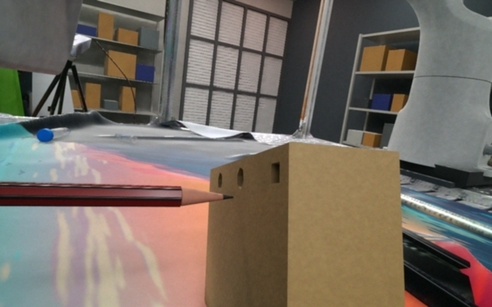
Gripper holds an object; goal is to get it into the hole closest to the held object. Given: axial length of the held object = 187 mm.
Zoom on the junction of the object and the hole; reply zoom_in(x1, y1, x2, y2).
zoom_in(160, 140, 280, 260)
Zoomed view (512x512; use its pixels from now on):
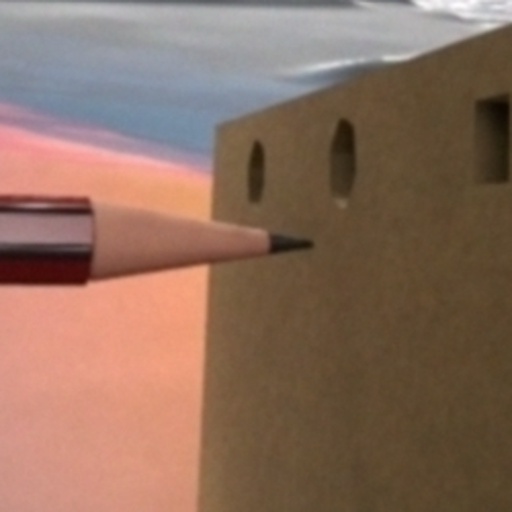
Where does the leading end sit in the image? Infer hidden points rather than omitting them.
[313, 244]
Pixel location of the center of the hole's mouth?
[342, 162]
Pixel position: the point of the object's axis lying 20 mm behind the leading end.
[75, 240]
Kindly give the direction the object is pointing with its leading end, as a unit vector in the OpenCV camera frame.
[0.95, 0.06, 0.31]
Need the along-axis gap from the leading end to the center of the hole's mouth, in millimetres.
1.7 mm
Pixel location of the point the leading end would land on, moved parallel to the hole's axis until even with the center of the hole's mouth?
[332, 244]
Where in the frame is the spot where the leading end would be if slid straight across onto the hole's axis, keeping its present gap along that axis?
[322, 161]
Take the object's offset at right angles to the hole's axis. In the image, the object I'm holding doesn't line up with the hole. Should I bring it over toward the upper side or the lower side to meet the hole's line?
upper
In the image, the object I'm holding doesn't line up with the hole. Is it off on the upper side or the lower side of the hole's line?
lower
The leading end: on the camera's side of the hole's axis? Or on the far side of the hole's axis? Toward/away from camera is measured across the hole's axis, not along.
Far side
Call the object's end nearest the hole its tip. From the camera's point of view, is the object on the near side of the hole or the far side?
The far side.
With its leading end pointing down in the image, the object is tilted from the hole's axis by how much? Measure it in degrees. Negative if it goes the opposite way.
-1
